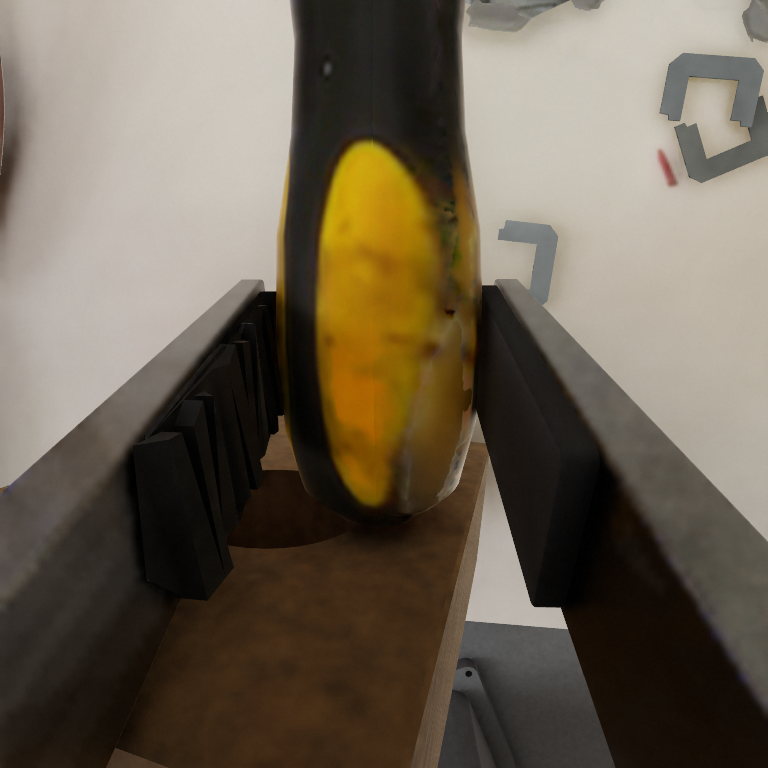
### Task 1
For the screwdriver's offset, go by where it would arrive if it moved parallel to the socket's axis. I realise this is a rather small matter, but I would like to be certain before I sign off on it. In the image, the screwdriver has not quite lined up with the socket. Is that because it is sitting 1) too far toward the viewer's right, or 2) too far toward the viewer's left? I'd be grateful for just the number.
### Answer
1

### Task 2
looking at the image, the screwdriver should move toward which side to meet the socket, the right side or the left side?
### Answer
the left side

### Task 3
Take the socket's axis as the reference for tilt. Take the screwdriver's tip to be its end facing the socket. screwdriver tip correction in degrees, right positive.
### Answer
-4

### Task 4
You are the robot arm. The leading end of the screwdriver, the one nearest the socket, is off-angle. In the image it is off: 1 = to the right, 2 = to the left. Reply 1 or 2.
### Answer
1

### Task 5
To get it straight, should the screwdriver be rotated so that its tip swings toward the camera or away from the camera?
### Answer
Toward the camera

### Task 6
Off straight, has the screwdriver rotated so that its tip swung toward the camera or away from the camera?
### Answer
Away from the camera
